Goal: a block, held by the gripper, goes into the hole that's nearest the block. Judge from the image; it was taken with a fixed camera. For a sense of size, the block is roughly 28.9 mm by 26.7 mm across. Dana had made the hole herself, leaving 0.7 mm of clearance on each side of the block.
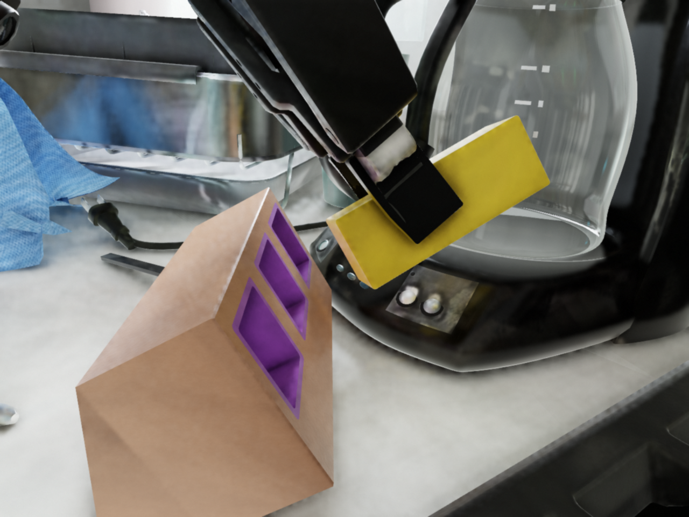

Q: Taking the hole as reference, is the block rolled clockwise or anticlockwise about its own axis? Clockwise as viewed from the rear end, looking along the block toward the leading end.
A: Clockwise
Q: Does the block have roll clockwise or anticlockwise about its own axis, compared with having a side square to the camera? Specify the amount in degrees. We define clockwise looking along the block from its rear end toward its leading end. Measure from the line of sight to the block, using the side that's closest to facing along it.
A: 9° anticlockwise
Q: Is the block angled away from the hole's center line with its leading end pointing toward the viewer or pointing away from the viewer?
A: Toward
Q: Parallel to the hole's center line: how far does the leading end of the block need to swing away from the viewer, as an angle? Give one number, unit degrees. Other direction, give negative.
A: +15
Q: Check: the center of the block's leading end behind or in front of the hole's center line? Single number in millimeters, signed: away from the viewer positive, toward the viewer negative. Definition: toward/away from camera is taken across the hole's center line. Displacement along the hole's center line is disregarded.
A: +3
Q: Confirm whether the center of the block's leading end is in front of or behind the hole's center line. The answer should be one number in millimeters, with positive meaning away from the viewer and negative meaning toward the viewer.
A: +3
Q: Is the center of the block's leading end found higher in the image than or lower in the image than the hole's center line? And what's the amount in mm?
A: 0 mm
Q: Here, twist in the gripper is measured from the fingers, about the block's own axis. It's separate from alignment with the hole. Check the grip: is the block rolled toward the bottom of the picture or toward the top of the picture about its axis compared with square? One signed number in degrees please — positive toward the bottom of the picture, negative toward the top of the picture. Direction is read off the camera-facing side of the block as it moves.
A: -6
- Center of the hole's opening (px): (284, 284)
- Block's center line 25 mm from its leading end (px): (403, 220)
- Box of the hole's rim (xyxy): [258, 238, 305, 333]
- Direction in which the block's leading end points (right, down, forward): [-0.86, 0.51, -0.11]
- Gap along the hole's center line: 27 mm
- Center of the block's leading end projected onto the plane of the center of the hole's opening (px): (286, 284)
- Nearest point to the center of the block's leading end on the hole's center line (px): (346, 252)
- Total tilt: 16°
